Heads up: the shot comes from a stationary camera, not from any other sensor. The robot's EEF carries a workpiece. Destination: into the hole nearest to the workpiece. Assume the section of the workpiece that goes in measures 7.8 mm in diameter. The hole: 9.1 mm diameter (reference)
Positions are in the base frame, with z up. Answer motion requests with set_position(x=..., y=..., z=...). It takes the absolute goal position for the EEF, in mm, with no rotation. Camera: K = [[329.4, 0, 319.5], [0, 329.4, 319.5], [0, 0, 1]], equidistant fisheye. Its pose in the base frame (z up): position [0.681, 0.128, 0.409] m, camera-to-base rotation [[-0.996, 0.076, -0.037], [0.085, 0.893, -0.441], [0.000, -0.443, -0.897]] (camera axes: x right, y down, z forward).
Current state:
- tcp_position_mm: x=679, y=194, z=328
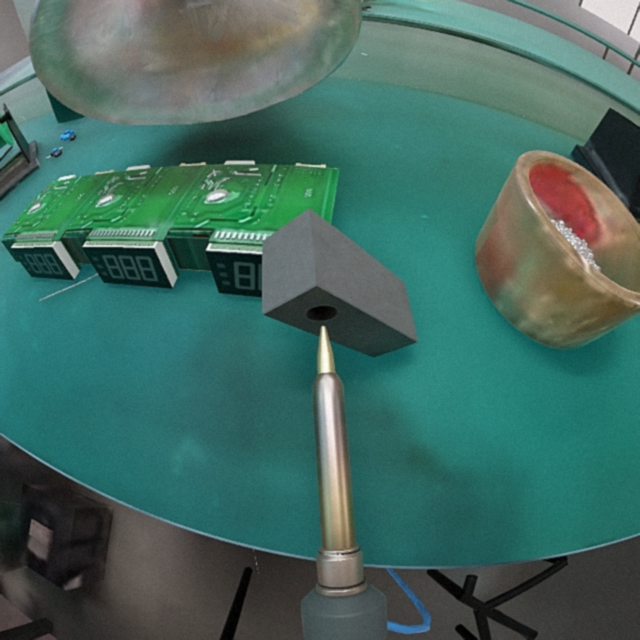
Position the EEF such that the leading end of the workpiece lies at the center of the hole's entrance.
set_position(x=679, y=188, z=323)
